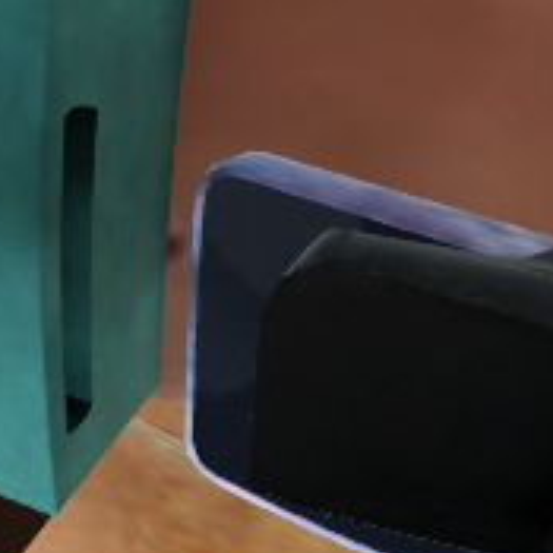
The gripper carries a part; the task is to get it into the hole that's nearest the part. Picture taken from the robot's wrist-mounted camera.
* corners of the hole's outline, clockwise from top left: [65, 110], [98, 99], [92, 410], [67, 438]
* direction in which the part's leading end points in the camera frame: [-0.90, -0.27, 0.33]
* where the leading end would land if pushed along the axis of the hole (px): [81, 286]

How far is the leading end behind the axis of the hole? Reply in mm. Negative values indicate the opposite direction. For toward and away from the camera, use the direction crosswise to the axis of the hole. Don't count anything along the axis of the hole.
+2.9

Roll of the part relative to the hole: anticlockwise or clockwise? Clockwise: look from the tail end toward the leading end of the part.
anticlockwise

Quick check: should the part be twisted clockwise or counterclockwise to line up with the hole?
clockwise
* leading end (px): [200, 319]

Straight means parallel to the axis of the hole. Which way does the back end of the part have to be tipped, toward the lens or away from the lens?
Away from the lens

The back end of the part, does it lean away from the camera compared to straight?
No
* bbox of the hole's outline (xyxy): [65, 99, 98, 438]

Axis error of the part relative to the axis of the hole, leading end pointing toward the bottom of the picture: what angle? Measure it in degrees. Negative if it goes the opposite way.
-8

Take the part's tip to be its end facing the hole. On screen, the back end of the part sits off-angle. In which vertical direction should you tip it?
Up
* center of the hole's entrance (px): [76, 281]
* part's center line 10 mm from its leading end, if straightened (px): [245, 330]
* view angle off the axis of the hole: 63°
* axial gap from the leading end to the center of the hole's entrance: 29.2 mm
